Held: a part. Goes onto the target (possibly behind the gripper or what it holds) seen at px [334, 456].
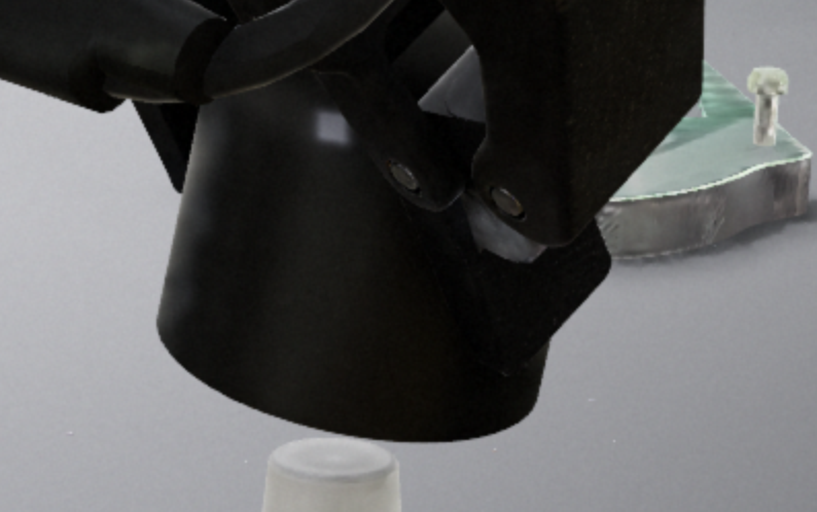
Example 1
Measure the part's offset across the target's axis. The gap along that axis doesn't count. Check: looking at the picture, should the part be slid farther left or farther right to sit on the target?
Farther left
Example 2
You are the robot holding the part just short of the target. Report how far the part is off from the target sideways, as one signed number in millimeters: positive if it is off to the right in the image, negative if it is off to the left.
+1.3 mm
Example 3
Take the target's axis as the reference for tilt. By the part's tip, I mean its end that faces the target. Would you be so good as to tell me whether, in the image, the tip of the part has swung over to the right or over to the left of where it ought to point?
It has swung 9° over to the left.
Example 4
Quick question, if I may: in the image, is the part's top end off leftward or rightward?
It is off 9° rightward.
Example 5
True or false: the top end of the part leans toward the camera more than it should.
True
